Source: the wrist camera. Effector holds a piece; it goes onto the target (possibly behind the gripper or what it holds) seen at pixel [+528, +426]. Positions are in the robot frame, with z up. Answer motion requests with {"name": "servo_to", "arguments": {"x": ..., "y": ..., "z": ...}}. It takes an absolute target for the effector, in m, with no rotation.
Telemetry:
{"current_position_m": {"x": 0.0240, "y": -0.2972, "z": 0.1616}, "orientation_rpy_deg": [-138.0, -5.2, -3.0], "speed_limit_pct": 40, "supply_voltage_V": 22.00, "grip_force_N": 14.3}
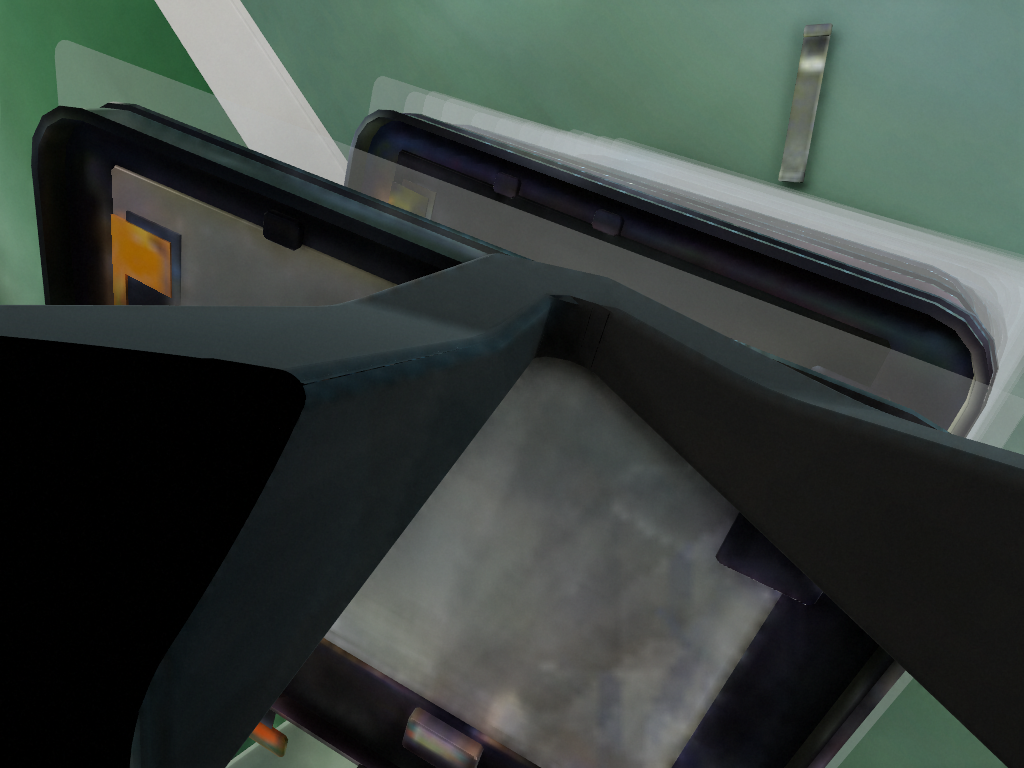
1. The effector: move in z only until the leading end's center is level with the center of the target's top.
{"name": "servo_to", "arguments": {"x": 0.0240, "y": -0.2972, "z": 0.1266}}
